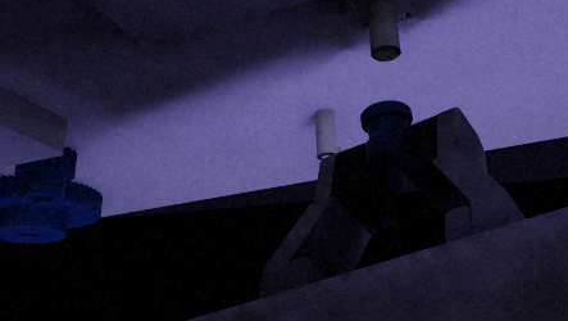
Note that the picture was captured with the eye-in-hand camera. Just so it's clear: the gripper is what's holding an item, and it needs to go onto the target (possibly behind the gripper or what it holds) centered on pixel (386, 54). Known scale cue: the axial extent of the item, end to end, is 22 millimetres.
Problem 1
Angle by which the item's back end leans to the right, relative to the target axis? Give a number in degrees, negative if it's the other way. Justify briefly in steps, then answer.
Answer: Leading end at (385, 113)
20 mm back along its center line: (395, 181)
If it were straight, that would be at (392, 185)
The difference has a component of 3.5 px to the right
At about 3.97 px/mm, that's 3.5 / 3.97 = 0.9 mm
Its back end leans asin(0.9 / 20) = 3° that way, so its leading end points to the left
Answer: +3
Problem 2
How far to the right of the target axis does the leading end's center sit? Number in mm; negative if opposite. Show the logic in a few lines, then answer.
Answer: Leading end at (385, 113), target at (386, 54)
Gap along the axis ≈ 17.8 mm
Pushed straight on, it lands at (380, 55)
Its miss has a component of 5.7 px to the left
Scale that way ≈ 3.6 px/mm
Offset = 5.7 / 3.6 = 1.6 mm
Answer: -1.6
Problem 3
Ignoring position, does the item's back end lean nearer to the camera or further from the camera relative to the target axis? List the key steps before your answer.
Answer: If it were straight, the item would be seen about 66° from end-on
It's seen about 59° from end-on
Its back end leans 66 - 59 = 7° nearer to the camera, so its leading end points further from the camera
Answer: nearer
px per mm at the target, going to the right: 3.6
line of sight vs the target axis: 61 degrees
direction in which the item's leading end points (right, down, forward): [-0.11, -0.86, 0.50]
